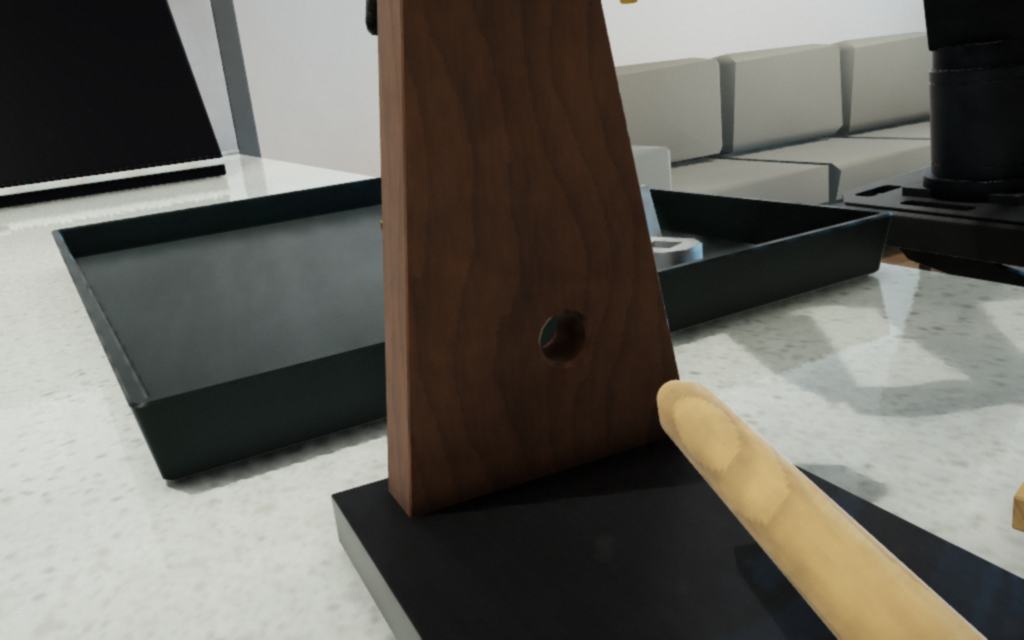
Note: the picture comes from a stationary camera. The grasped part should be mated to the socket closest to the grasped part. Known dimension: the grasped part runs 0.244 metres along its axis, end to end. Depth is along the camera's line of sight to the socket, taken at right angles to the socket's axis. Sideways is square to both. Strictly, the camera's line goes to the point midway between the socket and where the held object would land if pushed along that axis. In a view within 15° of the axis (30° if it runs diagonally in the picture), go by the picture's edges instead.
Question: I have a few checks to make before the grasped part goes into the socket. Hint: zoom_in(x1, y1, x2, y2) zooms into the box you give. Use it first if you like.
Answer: zoom_in(500, 180, 880, 560)
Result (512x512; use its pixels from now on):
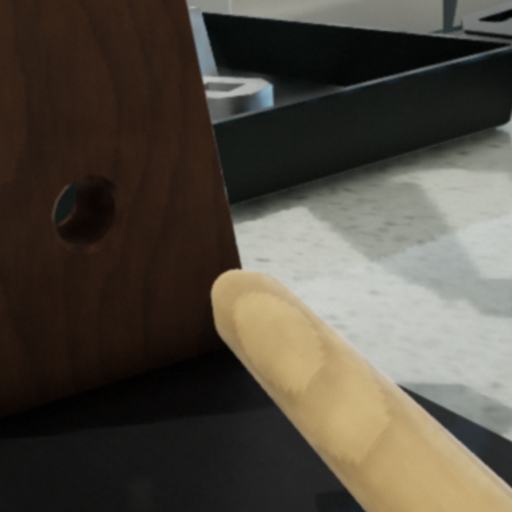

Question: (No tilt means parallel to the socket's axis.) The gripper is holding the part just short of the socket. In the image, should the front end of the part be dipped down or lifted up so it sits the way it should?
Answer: down
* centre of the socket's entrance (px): (87, 214)

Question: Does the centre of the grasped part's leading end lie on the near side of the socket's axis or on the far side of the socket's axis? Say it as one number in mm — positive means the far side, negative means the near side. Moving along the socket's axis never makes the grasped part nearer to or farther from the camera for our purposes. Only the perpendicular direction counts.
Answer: -1
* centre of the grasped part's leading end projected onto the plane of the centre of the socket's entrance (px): (82, 217)
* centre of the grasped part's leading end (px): (235, 292)
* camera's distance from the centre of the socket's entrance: 14.8 cm

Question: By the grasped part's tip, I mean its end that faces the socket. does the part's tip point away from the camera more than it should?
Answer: yes

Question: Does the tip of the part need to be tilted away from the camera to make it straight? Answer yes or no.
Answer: no
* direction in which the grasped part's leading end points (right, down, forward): [-0.13, -0.24, 0.96]
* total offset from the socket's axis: 1 mm
